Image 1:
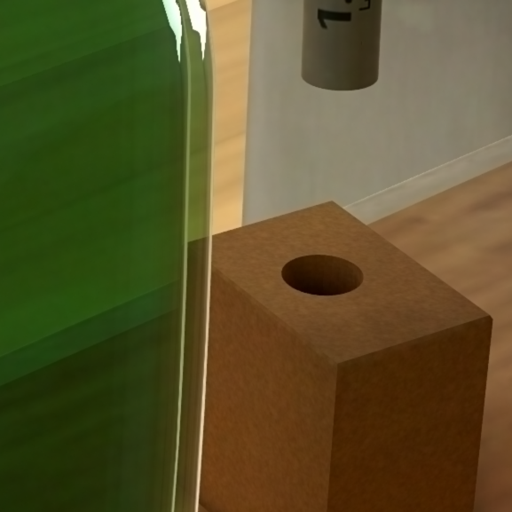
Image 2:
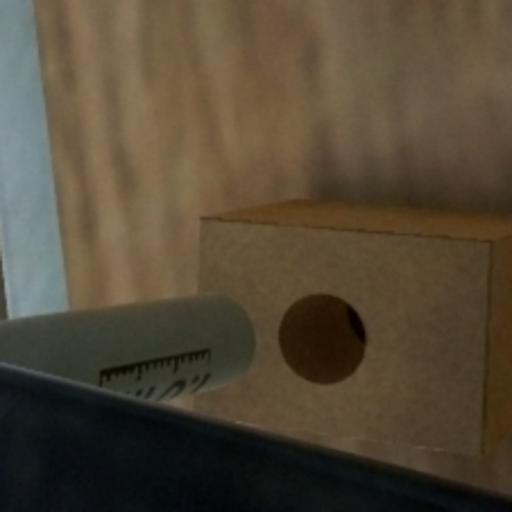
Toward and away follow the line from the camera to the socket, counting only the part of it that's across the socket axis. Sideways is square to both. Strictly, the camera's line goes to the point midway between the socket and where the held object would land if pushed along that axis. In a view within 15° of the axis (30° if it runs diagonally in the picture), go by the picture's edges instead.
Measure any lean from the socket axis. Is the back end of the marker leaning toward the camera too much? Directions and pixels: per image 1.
No
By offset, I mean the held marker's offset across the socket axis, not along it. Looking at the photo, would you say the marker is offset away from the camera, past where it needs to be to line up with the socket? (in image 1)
Yes
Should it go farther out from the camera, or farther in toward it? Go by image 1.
Farther in toward the camera, 5.1 mm.
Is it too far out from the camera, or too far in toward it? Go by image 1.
Too far out from the camera, 5.1 mm.
